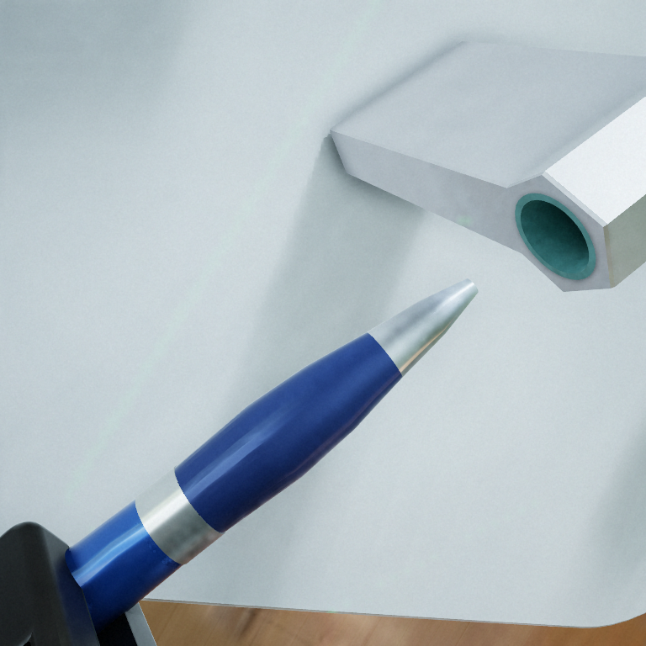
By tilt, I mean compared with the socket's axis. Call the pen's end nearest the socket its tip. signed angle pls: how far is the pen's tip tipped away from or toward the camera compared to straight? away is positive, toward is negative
-8°
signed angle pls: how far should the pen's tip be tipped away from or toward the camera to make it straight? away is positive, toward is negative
+8°
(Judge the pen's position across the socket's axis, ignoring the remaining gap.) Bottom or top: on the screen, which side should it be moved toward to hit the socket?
bottom
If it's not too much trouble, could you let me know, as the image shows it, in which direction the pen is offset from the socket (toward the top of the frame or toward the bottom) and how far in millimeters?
Toward the top of the frame, 1.5 mm
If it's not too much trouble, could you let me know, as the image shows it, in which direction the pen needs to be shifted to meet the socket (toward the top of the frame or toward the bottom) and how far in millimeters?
Toward the bottom of the frame, 1.5 mm
